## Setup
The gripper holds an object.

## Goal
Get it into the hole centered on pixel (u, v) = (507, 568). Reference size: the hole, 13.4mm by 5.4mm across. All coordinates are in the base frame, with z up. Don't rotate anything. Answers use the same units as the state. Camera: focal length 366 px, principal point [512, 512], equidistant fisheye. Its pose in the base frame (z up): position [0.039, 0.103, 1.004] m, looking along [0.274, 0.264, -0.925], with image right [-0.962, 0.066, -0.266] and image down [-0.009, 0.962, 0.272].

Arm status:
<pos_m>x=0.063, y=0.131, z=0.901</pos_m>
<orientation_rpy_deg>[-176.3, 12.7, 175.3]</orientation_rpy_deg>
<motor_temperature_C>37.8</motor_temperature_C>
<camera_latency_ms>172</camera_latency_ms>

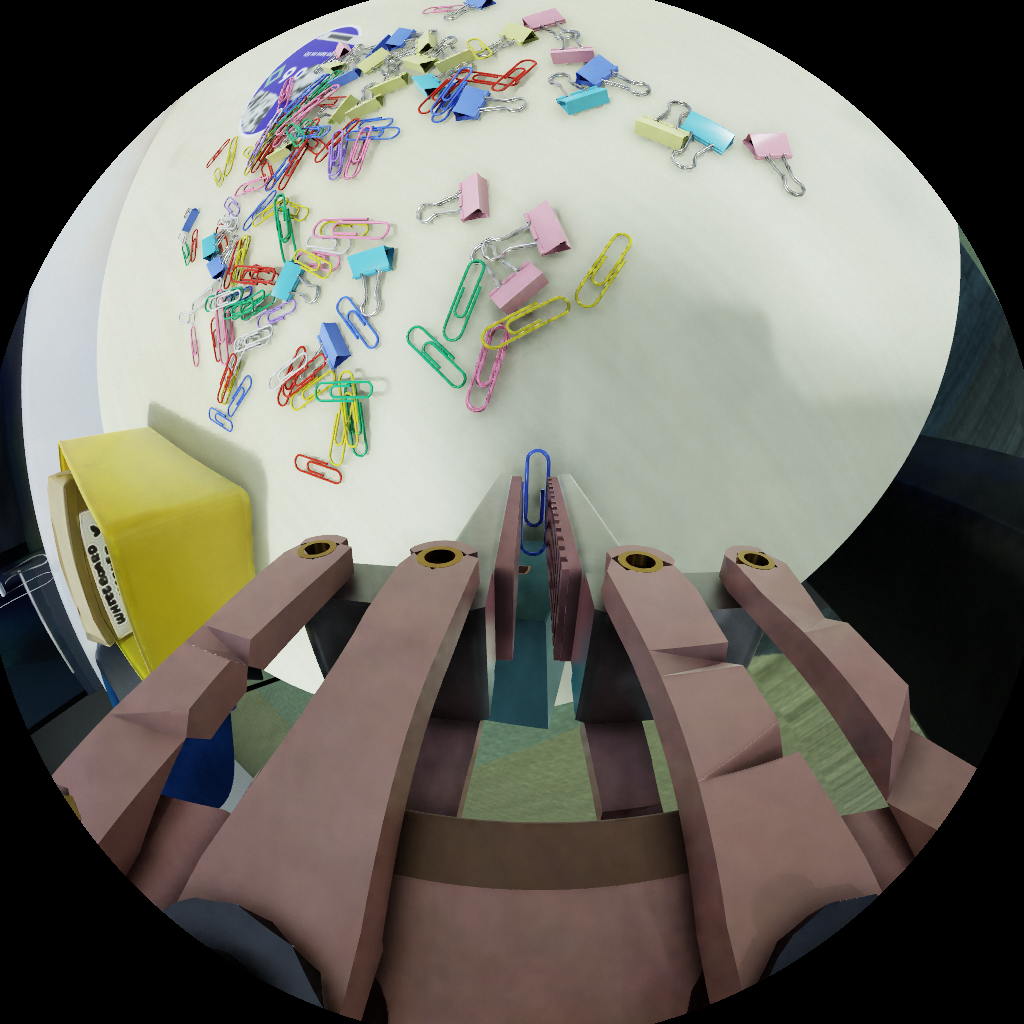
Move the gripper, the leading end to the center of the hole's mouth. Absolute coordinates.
x=0.071, y=0.135, z=0.903
